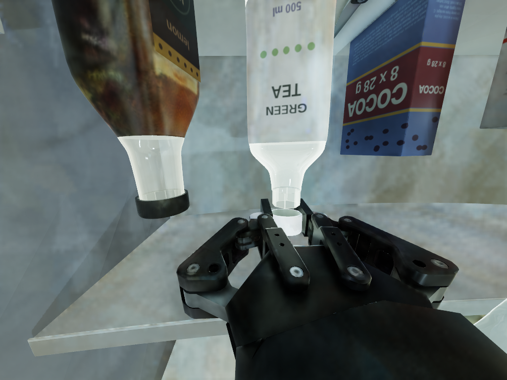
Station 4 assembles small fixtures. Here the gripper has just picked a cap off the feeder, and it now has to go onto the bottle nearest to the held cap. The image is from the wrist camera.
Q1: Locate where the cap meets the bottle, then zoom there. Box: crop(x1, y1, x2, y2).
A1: crop(240, 160, 340, 260)
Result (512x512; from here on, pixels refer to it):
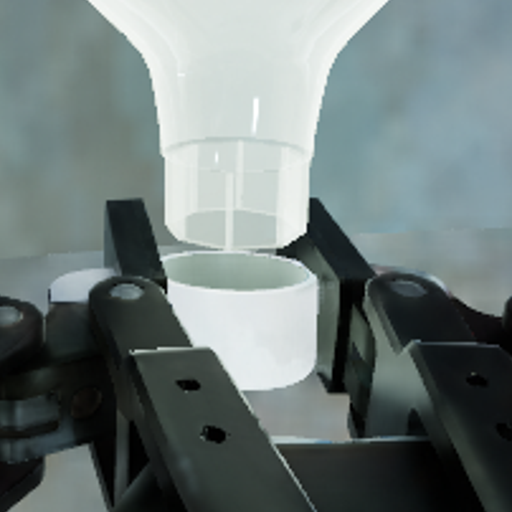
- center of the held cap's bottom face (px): [230, 270]
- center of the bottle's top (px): [234, 227]
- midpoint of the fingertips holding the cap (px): [208, 240]
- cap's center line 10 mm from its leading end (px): [229, 324]
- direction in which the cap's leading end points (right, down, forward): [-0.01, -0.99, -0.12]
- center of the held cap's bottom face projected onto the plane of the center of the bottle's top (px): [231, 231]

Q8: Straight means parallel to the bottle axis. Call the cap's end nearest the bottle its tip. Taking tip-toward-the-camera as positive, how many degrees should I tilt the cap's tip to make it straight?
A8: 7 degrees

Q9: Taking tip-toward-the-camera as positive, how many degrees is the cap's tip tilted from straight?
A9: -7 degrees
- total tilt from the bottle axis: 7°
